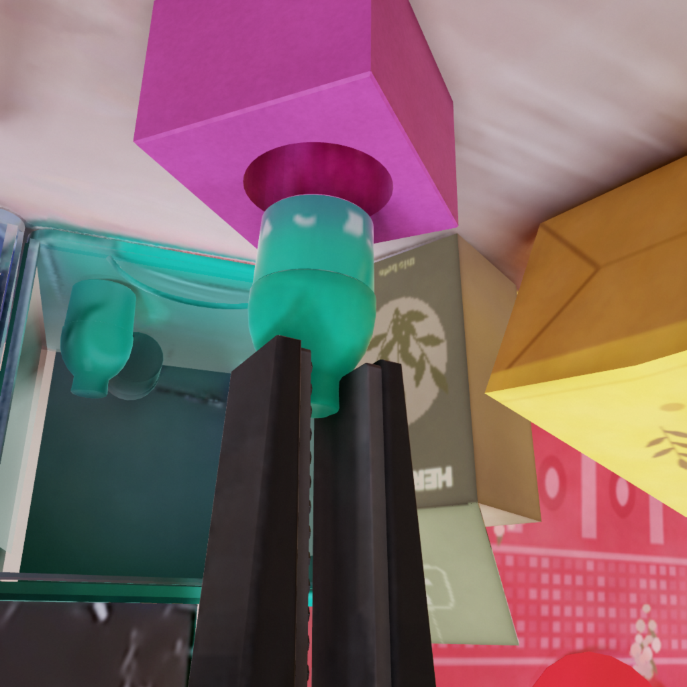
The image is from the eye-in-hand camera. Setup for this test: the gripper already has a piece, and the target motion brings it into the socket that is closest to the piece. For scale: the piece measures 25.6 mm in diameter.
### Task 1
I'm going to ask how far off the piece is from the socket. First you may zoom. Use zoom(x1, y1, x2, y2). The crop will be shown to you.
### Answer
zoom(200, 40, 520, 360)
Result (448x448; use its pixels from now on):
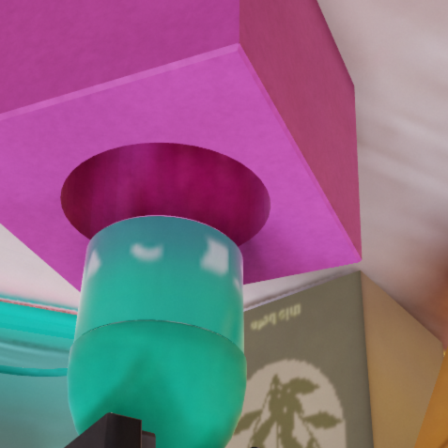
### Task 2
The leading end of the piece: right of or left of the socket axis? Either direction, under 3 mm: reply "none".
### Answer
none
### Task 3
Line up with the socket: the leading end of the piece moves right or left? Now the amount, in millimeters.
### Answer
Left, 0.1 mm
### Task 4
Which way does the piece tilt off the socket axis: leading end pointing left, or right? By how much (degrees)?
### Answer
Right, 1.4°
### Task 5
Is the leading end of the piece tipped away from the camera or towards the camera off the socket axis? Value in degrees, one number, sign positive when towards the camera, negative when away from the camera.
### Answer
+0.2
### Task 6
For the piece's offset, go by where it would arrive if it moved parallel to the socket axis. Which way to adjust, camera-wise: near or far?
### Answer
Near.
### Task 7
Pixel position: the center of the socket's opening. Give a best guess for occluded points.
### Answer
x=165, y=207
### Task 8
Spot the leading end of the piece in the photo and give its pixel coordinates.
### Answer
x=165, y=255
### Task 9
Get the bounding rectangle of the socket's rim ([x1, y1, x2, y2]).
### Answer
[60, 142, 270, 260]
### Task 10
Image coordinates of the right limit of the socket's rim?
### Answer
x=270, y=212
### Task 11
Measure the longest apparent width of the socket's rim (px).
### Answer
210 px
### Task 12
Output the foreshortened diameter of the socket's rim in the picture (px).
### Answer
117 px
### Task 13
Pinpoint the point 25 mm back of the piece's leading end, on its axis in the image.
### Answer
x=155, y=409
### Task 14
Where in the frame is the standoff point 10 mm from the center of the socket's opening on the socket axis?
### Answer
x=163, y=265
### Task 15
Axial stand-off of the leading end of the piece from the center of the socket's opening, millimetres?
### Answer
6.6 mm
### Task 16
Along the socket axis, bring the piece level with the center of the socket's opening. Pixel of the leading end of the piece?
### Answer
x=166, y=217
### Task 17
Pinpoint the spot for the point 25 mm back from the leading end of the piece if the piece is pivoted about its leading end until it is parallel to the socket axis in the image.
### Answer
x=159, y=409
